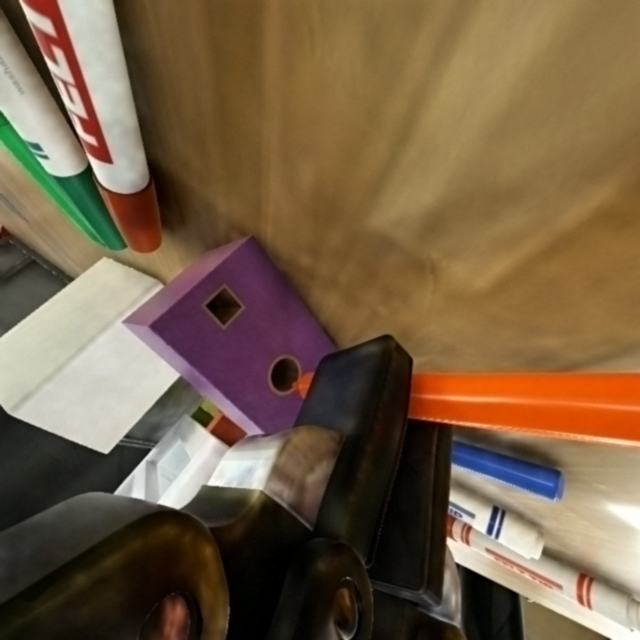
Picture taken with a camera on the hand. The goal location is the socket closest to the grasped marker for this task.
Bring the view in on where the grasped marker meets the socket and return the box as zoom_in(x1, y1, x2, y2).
zoom_in(240, 350, 340, 450)
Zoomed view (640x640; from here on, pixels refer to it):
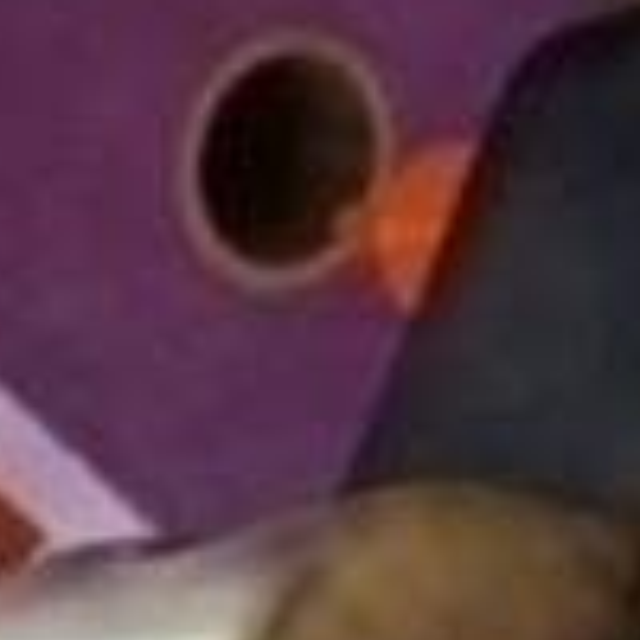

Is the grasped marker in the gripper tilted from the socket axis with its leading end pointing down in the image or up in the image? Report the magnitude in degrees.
Down, 7 degrees

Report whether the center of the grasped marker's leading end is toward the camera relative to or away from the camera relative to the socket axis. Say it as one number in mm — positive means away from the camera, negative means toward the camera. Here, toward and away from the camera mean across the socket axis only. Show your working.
Leading end at [345, 225], socket at [290, 159]
Gap along the axis ≈ 2.3 mm
Pushed straight in, it lands at [319, 217]
Its miss has a component of 44.2 px away from the camera
Scale that way ≈ 15.32 px/mm
Offset = 44.2 / 15.32 = 2.9 mm
Answer: +2.9

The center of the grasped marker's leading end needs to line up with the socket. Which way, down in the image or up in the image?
Up

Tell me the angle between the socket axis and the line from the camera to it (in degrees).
36 degrees

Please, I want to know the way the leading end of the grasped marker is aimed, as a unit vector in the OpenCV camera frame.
[-0.60, 0.13, 0.79]

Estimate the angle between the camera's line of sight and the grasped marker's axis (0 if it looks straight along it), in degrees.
32 degrees

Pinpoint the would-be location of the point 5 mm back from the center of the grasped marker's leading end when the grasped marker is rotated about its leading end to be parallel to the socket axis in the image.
[405, 242]
